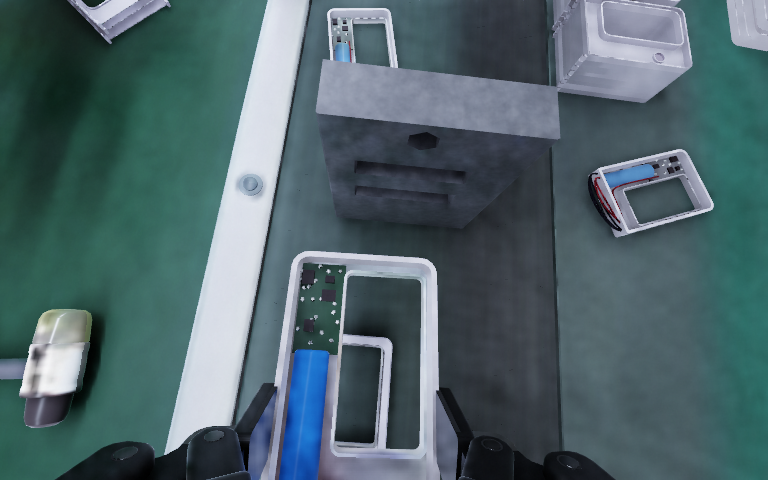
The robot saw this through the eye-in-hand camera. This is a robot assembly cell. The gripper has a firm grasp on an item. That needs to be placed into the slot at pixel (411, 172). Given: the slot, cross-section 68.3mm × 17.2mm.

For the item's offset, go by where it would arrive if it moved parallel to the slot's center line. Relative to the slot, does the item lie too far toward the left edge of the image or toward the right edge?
It lies too far toward the left edge.

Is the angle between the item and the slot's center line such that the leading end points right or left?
left

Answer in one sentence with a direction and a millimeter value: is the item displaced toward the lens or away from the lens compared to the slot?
It is displaced 34 mm toward the lens.

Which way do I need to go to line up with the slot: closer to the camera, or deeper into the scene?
Deeper into the scene.

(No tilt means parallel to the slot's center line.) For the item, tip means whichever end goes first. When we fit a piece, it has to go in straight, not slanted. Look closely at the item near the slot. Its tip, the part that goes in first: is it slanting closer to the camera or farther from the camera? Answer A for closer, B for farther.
B
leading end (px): [365, 257]
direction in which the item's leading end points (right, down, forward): [0.04, -0.95, 0.32]
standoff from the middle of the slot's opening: 60 mm
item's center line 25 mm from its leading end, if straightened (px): [360, 314]
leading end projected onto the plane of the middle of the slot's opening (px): [376, 139]
